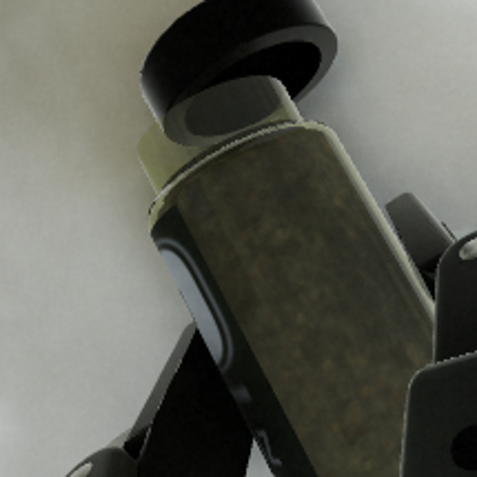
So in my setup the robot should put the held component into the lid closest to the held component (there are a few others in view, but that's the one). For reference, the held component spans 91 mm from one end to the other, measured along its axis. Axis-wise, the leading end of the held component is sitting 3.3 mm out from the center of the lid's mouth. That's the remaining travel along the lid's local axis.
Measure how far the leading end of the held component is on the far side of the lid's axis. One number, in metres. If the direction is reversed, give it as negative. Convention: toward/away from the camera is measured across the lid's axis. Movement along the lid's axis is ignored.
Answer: -0.0041
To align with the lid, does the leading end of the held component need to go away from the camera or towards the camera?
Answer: Away
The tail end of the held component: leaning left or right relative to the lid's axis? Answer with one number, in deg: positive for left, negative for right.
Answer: 1
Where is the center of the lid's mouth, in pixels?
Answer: (255, 93)
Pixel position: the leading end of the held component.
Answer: (214, 124)
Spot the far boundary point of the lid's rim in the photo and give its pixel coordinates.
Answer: (266, 117)
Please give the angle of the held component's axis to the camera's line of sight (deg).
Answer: 69
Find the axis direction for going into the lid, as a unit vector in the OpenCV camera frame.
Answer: [-0.51, -0.85, 0.14]
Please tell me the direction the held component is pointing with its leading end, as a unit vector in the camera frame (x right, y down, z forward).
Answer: [-0.49, -0.86, 0.12]
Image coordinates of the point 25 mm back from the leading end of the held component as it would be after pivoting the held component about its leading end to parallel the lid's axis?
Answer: (270, 222)
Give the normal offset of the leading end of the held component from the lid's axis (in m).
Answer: 0.0123
